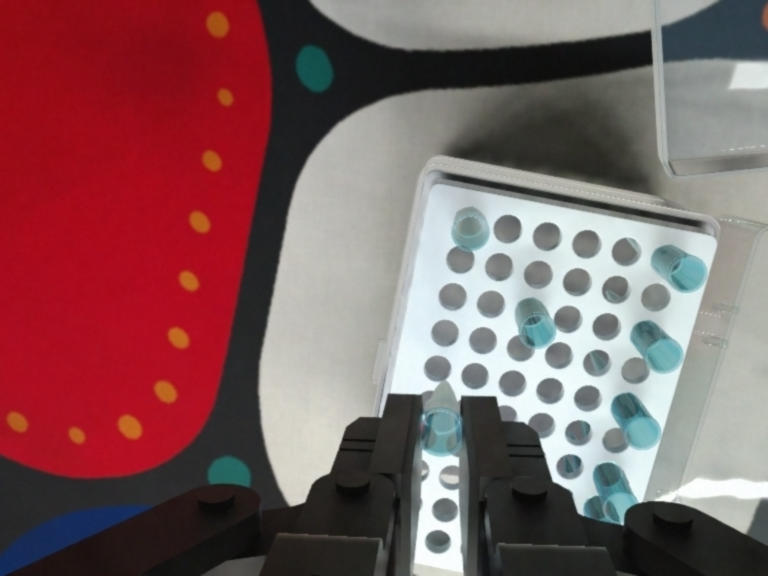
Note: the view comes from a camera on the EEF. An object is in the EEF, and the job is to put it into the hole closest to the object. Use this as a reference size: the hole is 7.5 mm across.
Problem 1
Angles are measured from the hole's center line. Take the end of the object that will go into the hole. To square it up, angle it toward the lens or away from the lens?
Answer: Toward the lens

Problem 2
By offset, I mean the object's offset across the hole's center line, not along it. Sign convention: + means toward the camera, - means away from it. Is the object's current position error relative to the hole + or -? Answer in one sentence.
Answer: The error is -.

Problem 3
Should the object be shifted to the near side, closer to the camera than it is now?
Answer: Yes

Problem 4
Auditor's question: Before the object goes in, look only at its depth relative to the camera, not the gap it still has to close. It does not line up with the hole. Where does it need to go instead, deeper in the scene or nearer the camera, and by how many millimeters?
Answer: Nearer the camera, 2.7 mm

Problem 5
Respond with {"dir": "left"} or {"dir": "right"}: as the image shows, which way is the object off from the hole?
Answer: {"dir": "right"}

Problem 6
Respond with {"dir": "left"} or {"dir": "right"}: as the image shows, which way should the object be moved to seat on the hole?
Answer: {"dir": "left"}
